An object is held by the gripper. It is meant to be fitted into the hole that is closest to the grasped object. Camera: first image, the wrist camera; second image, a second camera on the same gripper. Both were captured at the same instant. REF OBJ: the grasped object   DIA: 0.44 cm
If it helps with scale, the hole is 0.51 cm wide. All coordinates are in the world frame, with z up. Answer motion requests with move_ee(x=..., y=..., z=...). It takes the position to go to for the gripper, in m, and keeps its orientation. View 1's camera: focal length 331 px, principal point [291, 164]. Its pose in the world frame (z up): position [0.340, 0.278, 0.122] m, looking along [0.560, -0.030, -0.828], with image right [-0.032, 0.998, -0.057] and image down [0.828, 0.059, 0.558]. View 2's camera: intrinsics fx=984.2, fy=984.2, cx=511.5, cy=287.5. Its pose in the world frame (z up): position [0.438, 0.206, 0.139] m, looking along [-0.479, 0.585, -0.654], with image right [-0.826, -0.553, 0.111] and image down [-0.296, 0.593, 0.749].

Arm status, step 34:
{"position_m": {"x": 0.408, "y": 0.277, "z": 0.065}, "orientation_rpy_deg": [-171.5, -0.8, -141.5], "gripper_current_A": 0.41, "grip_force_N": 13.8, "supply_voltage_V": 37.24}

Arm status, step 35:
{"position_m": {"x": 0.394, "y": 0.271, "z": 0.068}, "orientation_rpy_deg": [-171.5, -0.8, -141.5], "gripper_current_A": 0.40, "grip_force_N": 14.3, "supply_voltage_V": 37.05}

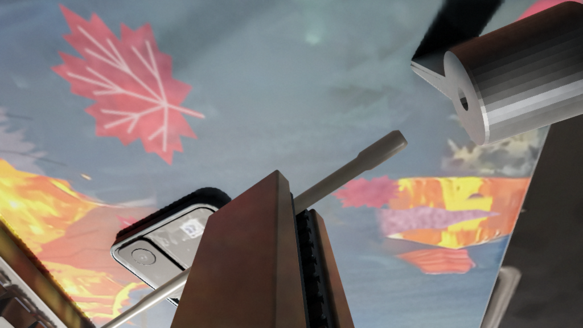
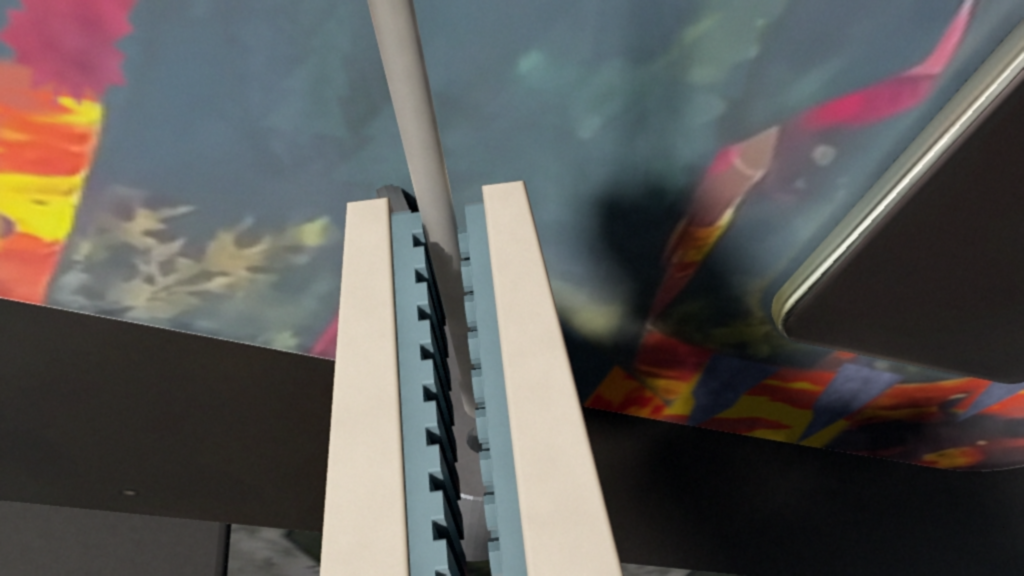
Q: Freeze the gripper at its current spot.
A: move_ee(x=0.394, y=0.271, z=0.068)
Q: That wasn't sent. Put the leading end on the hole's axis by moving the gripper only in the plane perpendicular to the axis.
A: move_ee(x=0.393, y=0.270, z=0.065)
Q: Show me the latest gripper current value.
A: 0.40 A
